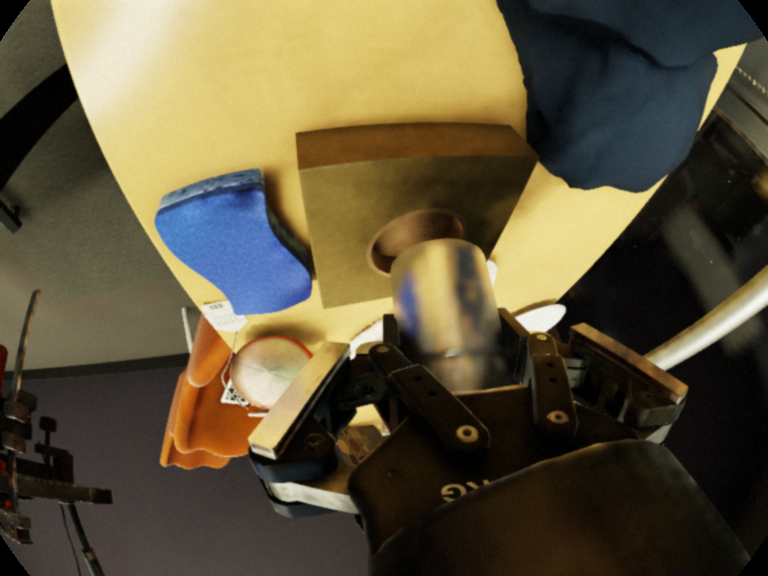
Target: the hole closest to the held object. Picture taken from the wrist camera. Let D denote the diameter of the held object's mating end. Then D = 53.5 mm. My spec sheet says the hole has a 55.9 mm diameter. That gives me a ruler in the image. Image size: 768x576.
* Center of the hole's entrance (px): [418, 246]
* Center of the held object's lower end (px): [436, 259]
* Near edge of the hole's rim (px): [405, 218]
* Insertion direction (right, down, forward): [-0.24, -0.83, 0.50]
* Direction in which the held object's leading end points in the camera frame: [-0.08, -0.92, 0.38]
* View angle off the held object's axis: 64°
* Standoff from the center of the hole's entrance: 12.2 mm
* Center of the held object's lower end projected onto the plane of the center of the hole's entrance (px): [429, 242]
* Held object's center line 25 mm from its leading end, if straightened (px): [452, 297]
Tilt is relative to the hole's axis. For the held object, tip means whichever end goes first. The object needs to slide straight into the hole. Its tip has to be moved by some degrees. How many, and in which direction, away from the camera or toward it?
5 degrees, away from the camera.
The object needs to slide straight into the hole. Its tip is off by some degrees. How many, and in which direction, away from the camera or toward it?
5 degrees, toward the camera.
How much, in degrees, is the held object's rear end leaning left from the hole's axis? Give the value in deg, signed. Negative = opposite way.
11
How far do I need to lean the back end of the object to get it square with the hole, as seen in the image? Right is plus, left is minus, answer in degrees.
11°
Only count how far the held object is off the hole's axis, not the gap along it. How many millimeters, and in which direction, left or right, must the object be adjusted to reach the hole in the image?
7.0 mm, left
